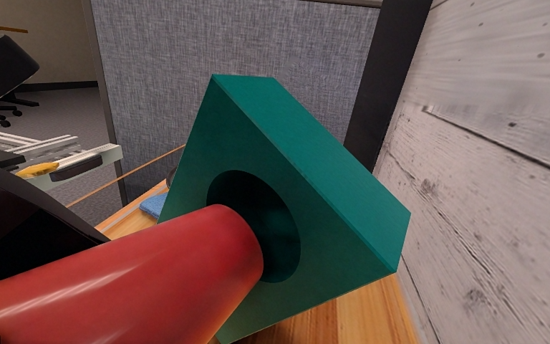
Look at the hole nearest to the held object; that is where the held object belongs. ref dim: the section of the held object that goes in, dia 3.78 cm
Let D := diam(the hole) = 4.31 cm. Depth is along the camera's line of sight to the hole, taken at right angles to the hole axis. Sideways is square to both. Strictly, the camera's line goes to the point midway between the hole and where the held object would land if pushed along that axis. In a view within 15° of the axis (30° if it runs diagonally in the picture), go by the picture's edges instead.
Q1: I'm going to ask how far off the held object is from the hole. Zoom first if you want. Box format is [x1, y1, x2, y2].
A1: [80, 54, 370, 344]
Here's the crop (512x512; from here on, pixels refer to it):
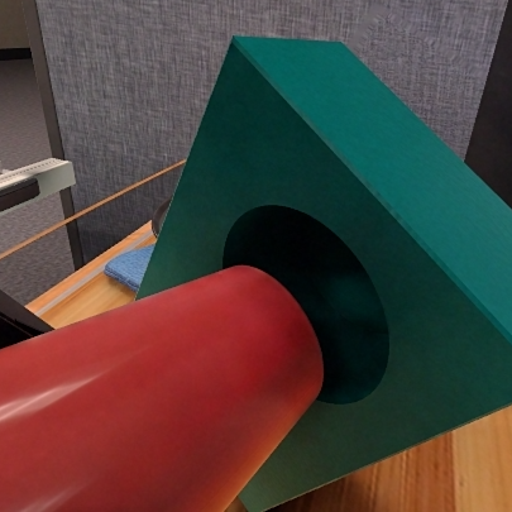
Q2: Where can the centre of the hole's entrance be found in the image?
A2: (294, 308)
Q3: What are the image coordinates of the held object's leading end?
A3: (266, 335)
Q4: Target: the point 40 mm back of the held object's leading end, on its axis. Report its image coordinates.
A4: (47, 487)
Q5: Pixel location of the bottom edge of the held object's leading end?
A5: (309, 403)
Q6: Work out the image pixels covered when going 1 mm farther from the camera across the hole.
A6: 3.1
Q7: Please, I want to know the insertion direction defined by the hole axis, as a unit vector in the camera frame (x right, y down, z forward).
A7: [0.57, -0.29, 0.77]
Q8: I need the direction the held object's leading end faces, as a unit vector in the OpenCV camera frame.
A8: [0.60, -0.28, 0.75]
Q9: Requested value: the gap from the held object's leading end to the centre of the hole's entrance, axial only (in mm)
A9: 2 mm
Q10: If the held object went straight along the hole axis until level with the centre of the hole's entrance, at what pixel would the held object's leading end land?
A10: (273, 329)
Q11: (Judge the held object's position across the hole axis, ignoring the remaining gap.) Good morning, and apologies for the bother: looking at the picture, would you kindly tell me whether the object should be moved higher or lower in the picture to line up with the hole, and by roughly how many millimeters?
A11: Higher, by 1 mm
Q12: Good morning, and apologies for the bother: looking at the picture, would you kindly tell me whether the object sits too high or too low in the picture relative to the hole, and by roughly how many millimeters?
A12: Too low, by 1 mm
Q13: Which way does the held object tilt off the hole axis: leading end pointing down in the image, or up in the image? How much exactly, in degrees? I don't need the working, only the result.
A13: down, 1°
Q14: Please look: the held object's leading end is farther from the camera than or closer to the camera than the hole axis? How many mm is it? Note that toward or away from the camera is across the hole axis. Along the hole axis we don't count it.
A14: farther, 10 mm
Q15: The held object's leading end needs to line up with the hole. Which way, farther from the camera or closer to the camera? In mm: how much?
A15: closer, 10 mm
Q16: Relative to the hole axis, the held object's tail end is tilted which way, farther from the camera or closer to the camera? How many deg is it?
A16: farther, 2°
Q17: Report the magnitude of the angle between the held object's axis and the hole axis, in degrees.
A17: 2°
